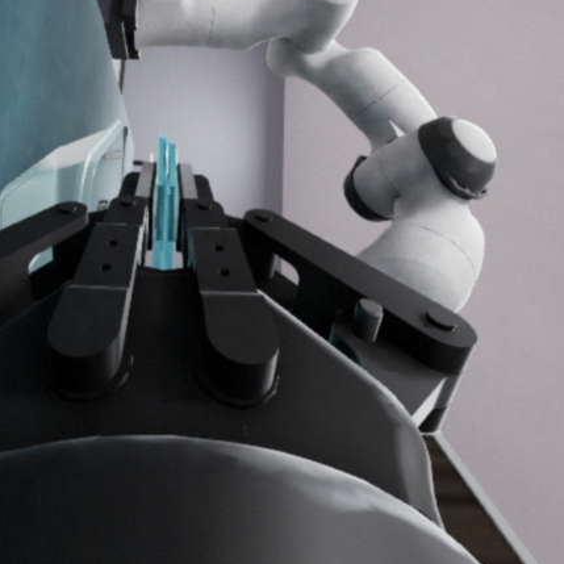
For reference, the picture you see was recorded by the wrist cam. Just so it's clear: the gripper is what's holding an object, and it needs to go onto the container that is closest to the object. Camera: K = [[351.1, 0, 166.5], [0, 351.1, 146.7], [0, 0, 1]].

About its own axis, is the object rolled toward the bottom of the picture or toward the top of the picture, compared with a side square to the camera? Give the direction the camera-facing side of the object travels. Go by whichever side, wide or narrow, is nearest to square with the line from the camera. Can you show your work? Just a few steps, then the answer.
Across its leading end, its midline runs from (150, 315) to (157, 128)
Square to the camera, that would run from (149, 328) to (157, 131)
So it's rolled about 17° toward the bottom of the picture
Final answer: Down
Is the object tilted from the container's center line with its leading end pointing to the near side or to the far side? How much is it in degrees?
0°
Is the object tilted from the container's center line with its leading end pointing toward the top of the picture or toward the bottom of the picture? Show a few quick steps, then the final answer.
Leading end at (153, 224)
10 mm back along its center line: (169, 224)
If it were straight, that would be at (169, 225)
The difference has a component of 0.7 px toward the top of the picture
At about 1.65 px/mm, that's 0.7 / 1.65 = 0.4 mm
Its back end leans asin(0.4 / 10) = 2° that way, so its leading end points toward the bottom of the picture
Final answer: Down
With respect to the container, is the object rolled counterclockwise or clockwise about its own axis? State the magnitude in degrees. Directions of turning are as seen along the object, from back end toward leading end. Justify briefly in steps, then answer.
Across its leading end, its midline runs from (150, 315) to (157, 128)
Matched to the container, that would run from (150, 307) to (157, 129)
So it's rolled about 8° clockwise
Final answer: Clockwise, 8°
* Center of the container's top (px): (109, 221)
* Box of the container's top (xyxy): [81, 120, 126, 391]
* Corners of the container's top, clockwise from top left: (126, 120), (118, 247), (81, 391), (89, 168)
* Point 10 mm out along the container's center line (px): (125, 223)
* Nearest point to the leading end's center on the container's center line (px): (153, 225)
